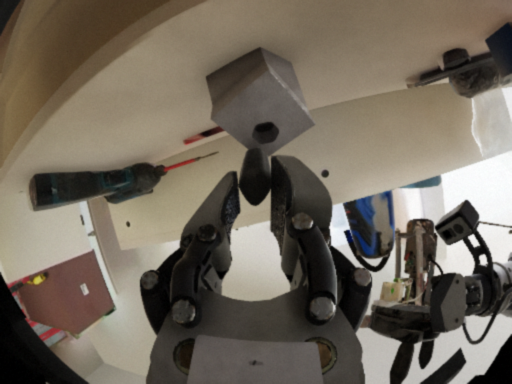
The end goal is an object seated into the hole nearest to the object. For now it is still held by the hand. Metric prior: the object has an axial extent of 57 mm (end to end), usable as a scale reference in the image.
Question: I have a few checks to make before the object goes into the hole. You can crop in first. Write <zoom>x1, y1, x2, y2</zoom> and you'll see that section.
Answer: <zoom>200, 110, 330, 240</zoom>
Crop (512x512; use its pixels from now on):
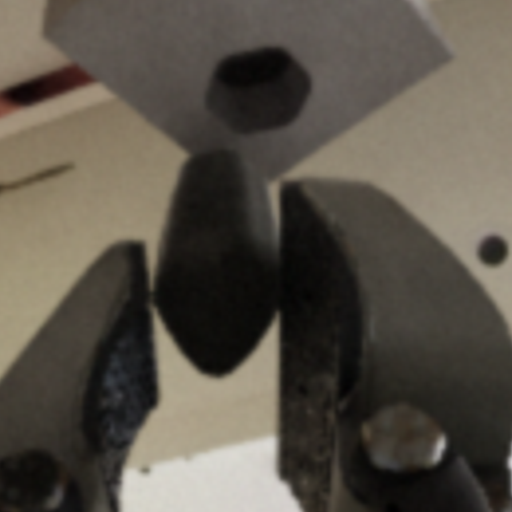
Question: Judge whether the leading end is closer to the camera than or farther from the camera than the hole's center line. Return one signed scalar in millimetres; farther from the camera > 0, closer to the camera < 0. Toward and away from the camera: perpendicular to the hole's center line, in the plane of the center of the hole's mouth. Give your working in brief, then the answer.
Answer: Leading end at (220, 159), hole at (258, 92)
Gap along the axis ≈ 3.5 mm
Pushed straight in, it lands at (218, 148)
Its miss has a component of 48.4 px farther from the camera
Scale that way ≈ 4.4 px/mm
Offset = 48.4 / 4.4 = 11.0 mm
Answer: 11.0
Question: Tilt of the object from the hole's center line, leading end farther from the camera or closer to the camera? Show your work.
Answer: Leading end at (220, 159)
50 mm back along its center line: (217, 333)
If it were straight, that would be at (250, 379)
The difference has a component of 44.1 px closer to the camera
At about 4.43 px/mm, that's 44.1 / 4.43 = 10.0 mm
Its tail end leans asin(10.0 / 50) = 12° that way, so its leading end points farther from the camera
Answer: Farther
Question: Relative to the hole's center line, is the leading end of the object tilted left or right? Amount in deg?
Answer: Right, 4 degrees
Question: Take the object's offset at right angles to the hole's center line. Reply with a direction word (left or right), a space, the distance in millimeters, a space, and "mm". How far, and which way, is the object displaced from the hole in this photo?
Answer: left 8.8 mm
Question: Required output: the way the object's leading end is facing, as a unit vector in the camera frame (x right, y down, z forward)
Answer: [0.01, -0.62, 0.78]
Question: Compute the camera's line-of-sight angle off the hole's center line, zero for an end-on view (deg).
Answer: 35 degrees
